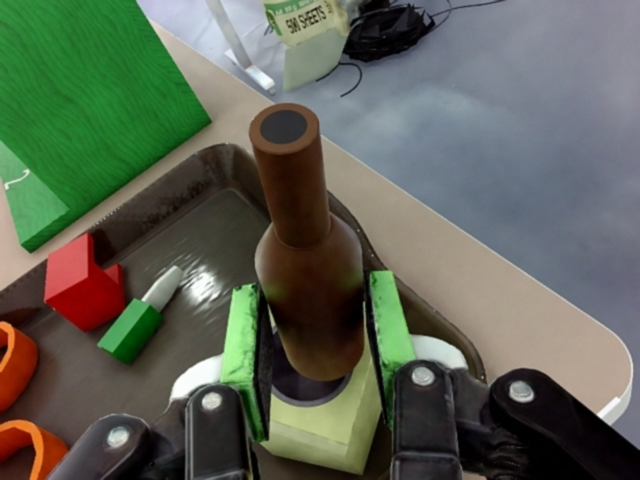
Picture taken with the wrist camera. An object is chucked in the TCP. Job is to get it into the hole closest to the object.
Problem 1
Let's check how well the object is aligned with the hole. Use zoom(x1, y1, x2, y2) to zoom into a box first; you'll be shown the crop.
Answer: zoom(200, 130, 480, 410)
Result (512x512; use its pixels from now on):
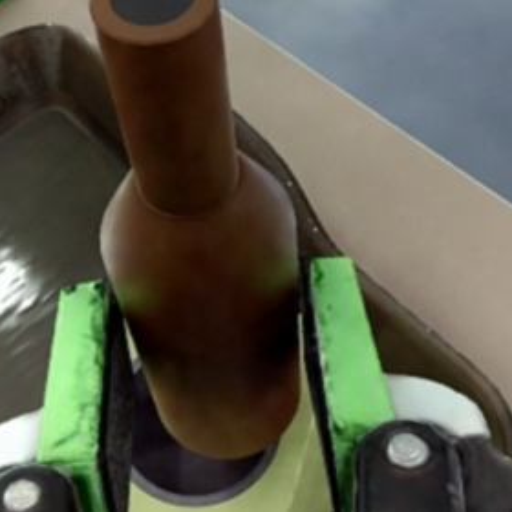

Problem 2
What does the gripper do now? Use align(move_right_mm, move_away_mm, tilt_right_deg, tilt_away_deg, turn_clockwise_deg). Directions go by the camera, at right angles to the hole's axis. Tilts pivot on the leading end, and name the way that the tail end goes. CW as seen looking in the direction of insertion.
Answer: align(-6.6, -1.6, 5, -4, 0)
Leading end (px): (227, 388)
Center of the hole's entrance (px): (194, 417)
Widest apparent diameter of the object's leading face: 146 px
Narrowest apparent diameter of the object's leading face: 136 px
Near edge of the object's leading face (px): (229, 459)
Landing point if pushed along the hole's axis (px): (227, 408)
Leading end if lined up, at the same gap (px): (193, 397)
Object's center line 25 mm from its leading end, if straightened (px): (229, 341)
